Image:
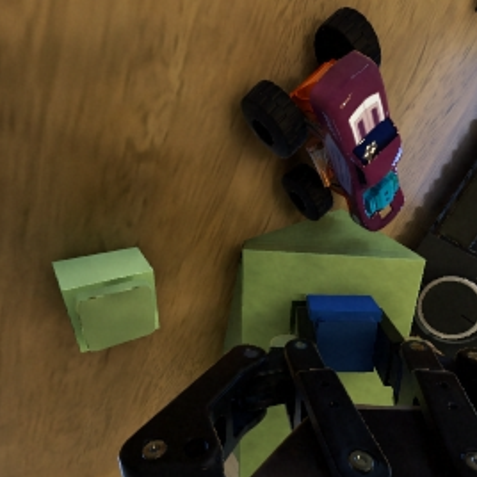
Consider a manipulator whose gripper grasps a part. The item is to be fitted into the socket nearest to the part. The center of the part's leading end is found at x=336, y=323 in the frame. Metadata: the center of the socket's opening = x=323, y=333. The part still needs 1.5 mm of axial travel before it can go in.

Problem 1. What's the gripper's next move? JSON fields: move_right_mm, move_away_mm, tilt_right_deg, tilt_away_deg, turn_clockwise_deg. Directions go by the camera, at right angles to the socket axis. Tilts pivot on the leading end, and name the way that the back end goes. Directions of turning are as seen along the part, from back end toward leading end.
{"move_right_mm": -8.1, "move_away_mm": 4.1, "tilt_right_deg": -1, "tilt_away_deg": 0, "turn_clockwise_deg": 2}
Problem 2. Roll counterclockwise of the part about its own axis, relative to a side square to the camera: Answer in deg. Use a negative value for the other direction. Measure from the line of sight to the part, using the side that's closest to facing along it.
-23
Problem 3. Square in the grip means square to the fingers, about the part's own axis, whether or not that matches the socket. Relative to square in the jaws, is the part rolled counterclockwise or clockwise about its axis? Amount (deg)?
0°
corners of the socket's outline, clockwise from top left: x=291, y=300, x=361, y=303, x=352, y=364, x=287, y=361
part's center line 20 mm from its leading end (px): x=343, y=343
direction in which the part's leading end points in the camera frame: [-0.01, -0.37, 0.93]
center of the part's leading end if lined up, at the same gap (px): x=323, y=334
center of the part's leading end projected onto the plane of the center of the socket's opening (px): x=336, y=322
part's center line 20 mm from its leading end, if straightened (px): x=343, y=343
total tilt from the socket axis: 1°
